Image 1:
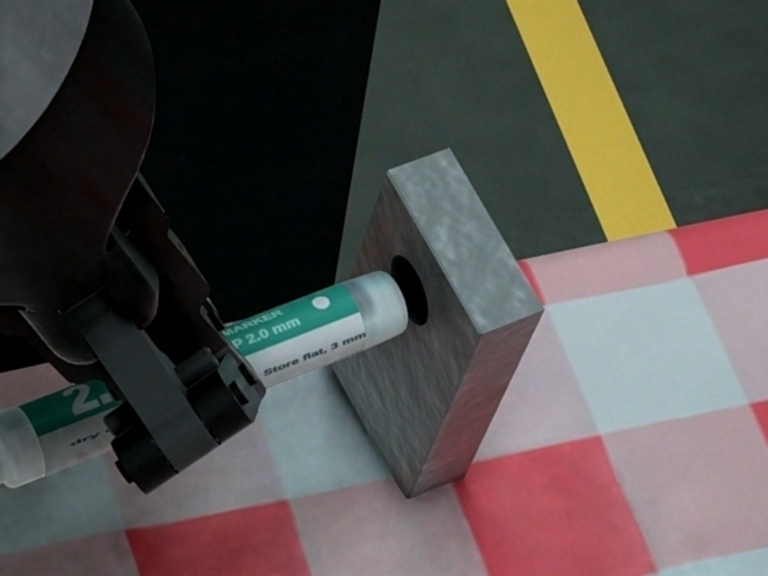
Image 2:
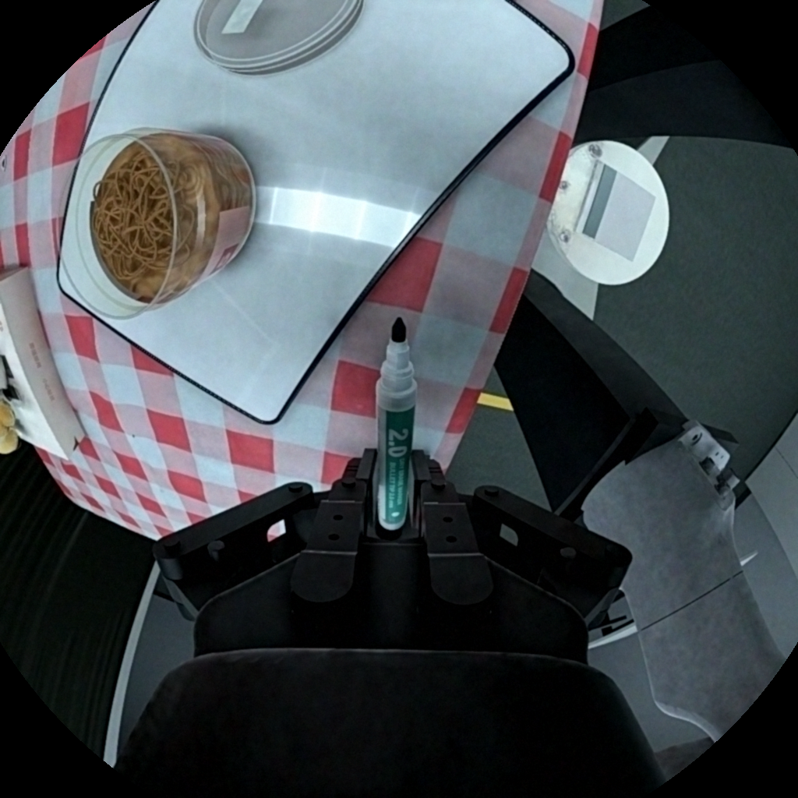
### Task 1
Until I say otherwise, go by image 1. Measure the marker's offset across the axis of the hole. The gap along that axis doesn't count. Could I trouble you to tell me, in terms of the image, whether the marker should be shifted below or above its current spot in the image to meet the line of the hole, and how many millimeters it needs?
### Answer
Above, 0.9 mm
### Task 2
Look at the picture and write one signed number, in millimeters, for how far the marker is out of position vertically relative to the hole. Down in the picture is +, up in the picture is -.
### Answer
+0.9 mm
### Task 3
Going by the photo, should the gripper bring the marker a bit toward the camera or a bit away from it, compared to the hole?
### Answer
A bit toward the camera, 4.9 mm.
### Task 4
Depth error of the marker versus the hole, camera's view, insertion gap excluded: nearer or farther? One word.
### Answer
farther
